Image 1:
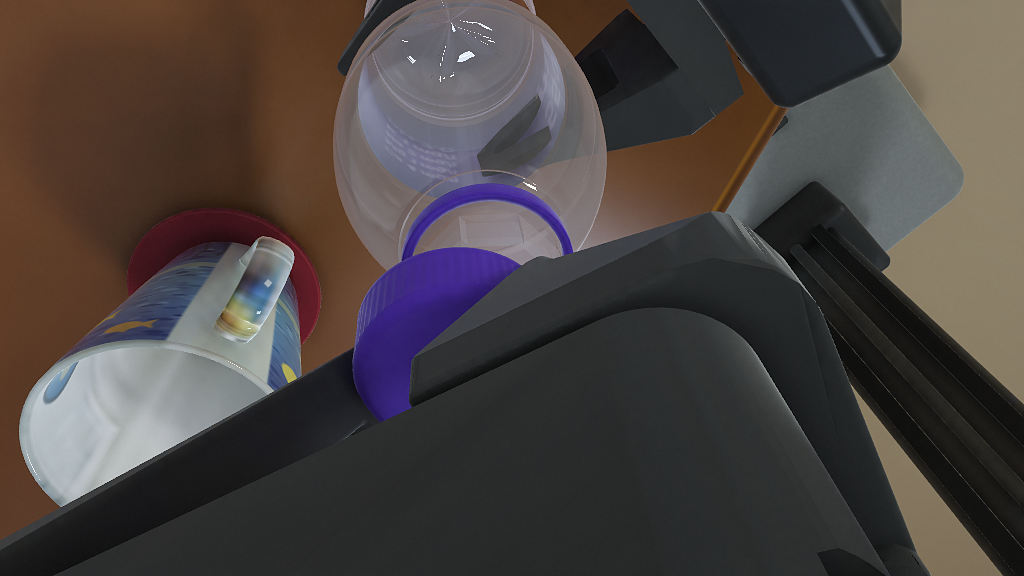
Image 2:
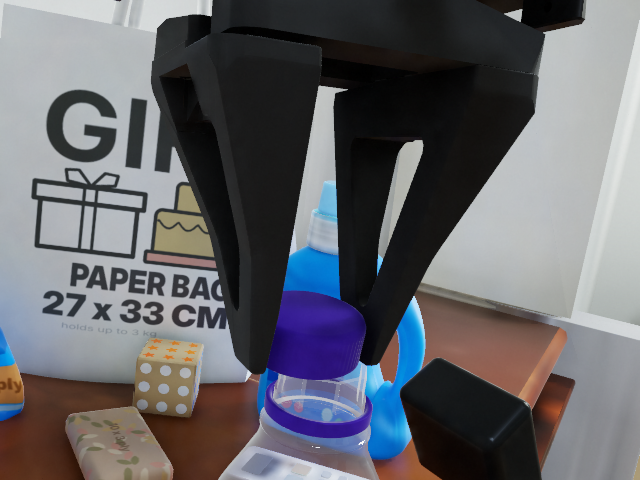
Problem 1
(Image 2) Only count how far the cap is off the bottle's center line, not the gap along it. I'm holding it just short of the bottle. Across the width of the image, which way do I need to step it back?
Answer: To the right.
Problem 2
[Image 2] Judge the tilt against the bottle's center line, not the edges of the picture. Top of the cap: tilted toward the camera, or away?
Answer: Toward
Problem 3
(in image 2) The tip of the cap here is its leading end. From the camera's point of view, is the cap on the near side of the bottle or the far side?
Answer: The near side.
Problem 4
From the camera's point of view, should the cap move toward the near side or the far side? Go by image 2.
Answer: Toward the far side.
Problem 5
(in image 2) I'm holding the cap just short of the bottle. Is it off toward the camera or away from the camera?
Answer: It's off toward the camera.
